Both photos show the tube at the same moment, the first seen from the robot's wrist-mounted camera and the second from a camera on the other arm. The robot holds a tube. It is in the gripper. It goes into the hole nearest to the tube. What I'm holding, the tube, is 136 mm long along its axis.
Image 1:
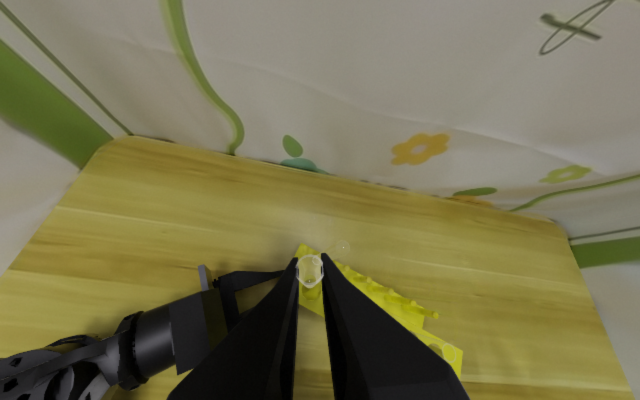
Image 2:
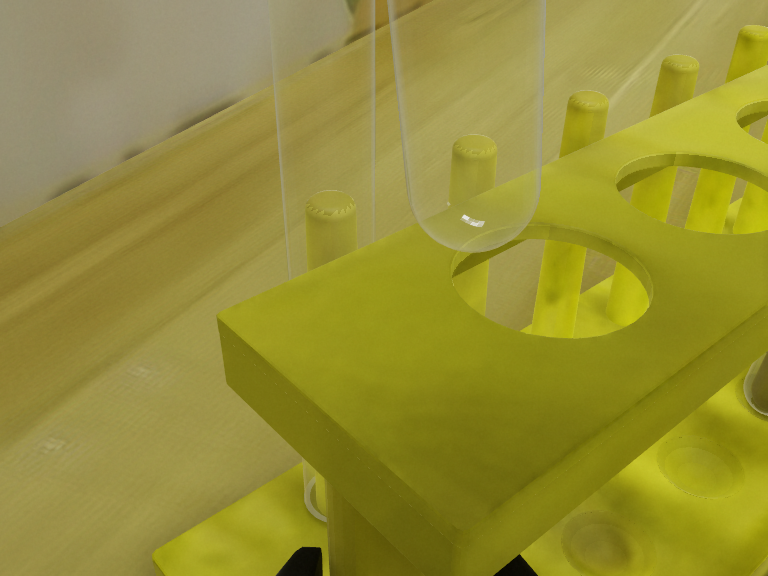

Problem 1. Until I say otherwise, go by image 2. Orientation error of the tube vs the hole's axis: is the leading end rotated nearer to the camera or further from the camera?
further

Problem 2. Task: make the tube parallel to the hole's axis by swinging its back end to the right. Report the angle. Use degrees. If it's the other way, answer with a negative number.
5

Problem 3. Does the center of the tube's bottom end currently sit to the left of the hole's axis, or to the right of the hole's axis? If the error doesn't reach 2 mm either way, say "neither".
left

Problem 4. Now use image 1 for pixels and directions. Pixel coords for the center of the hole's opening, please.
[311, 289]

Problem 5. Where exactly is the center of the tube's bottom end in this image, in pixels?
[309, 281]

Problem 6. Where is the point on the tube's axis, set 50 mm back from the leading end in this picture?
[309, 279]

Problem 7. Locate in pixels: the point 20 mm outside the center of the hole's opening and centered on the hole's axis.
[314, 290]

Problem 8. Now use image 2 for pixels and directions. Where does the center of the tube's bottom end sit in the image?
[475, 238]

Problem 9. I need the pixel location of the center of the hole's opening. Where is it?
[550, 275]

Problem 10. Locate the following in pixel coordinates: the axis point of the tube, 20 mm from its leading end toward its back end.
[469, 77]

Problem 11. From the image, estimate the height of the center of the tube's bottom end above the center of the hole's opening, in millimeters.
4.6 mm

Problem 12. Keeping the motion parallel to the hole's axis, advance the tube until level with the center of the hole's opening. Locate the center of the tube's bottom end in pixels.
[472, 272]

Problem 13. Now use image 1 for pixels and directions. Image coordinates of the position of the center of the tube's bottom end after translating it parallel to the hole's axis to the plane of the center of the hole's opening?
[309, 281]
